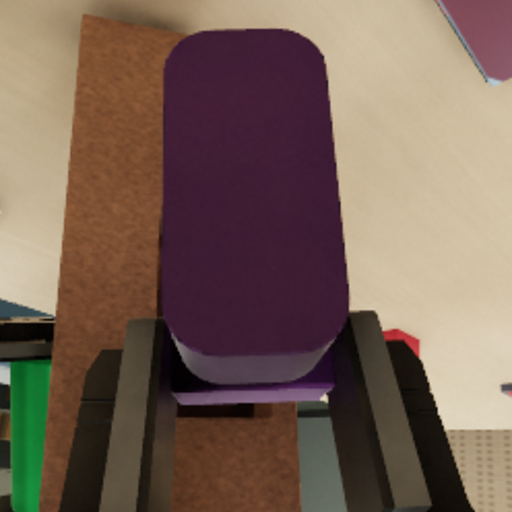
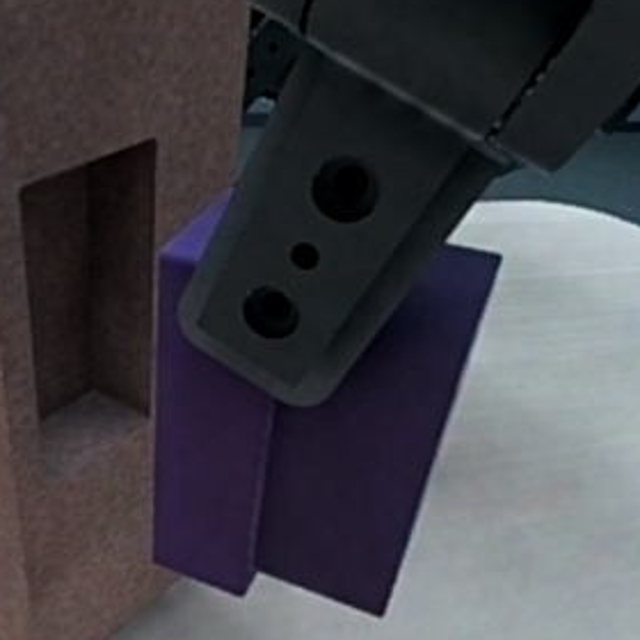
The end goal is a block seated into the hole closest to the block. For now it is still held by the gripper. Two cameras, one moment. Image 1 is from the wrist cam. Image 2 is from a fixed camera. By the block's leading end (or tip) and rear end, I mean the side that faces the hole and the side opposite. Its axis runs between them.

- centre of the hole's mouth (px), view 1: [214, 308]
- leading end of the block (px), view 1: [244, 275]
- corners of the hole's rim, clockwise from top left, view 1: [159, 205], [265, 217], [272, 418], [153, 417]
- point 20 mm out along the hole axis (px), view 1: [230, 282]
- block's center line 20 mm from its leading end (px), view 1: [247, 235]
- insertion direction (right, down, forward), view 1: [-0.24, 0.26, 0.94]
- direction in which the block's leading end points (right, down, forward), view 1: [0.00, 0.27, 0.96]
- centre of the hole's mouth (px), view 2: [97, 326]
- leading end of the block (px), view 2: [195, 382]
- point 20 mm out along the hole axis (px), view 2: [178, 364]
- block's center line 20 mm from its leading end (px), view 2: [308, 415]
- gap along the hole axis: 26 mm
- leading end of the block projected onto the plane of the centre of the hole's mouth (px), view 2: [88, 330]
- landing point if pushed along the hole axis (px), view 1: [221, 309]
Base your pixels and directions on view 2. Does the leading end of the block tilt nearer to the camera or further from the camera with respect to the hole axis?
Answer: nearer
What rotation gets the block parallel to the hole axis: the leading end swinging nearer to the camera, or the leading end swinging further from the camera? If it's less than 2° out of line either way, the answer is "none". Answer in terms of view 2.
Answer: further
